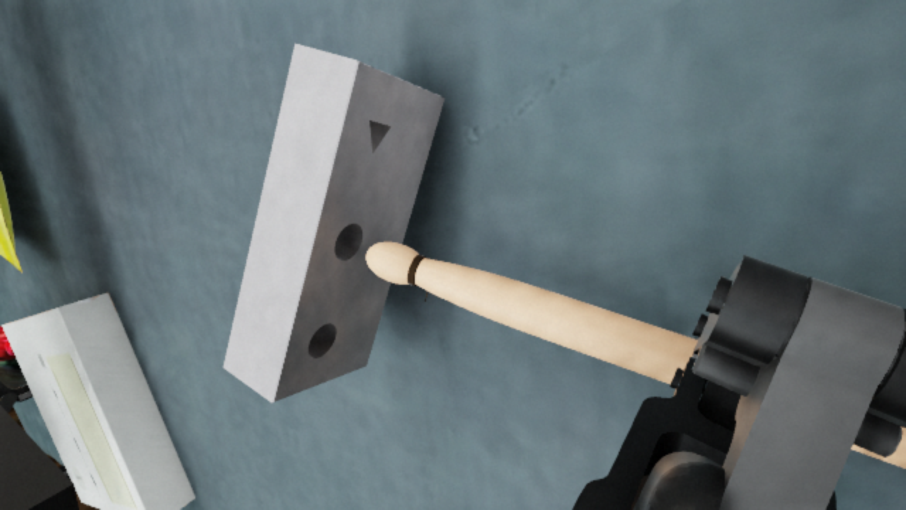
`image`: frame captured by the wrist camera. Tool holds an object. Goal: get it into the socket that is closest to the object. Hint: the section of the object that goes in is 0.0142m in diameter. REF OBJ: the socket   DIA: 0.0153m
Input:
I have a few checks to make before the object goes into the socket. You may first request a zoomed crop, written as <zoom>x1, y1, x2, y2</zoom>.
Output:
<zoom>270, 140, 470, 340</zoom>
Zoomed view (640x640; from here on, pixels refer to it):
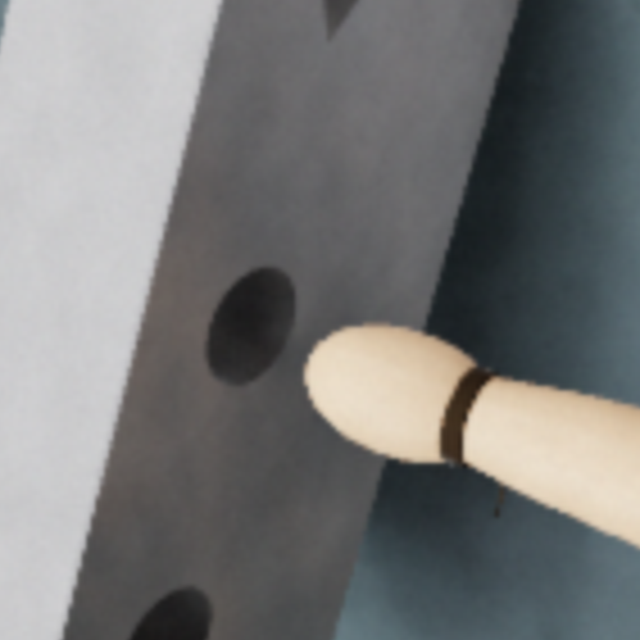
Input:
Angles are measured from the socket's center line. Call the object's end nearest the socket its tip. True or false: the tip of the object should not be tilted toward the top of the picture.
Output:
False
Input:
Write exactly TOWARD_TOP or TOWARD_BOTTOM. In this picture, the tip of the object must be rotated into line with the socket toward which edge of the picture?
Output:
TOWARD_TOP
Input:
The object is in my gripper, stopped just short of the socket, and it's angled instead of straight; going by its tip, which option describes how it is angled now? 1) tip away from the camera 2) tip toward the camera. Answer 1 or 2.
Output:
2
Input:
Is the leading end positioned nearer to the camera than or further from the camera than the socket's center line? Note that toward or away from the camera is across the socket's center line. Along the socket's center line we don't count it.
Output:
Nearer
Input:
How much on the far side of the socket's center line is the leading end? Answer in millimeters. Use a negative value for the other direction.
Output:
-2.7
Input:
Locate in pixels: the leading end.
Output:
[312, 362]
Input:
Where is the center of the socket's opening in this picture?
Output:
[252, 326]
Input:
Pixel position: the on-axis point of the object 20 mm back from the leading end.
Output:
[467, 415]
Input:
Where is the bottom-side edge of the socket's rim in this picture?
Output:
[223, 384]
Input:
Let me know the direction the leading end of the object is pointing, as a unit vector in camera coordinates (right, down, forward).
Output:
[-0.91, -0.30, 0.28]
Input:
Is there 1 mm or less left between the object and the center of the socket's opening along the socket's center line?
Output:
No
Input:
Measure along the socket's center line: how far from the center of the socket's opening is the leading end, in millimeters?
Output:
11.7 mm
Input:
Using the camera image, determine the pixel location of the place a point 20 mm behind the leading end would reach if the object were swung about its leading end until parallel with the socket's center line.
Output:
[449, 428]
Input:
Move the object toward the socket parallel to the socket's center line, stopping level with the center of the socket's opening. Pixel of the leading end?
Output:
[237, 326]
